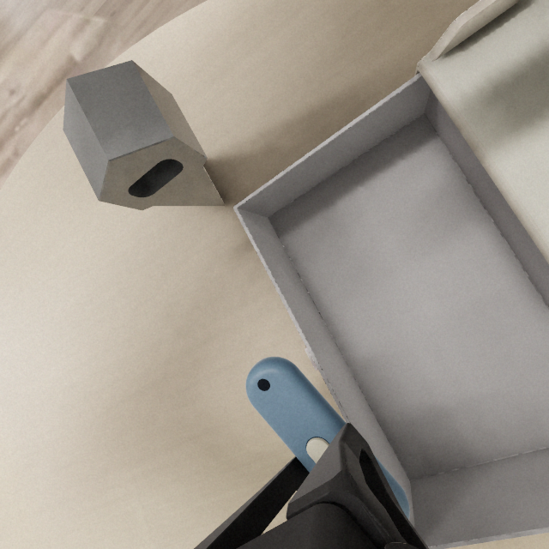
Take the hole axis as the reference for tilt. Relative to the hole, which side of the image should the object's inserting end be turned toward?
Right

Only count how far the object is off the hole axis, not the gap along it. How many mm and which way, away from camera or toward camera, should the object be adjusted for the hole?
14 mm away from the camera.

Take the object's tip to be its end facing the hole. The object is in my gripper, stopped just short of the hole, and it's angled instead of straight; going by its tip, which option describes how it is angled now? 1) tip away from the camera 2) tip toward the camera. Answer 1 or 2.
2

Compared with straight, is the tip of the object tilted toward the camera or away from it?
The tip is tilted 2° toward the camera.

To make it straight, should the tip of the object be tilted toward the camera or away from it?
The tip should be tilted 2° away from the camera.
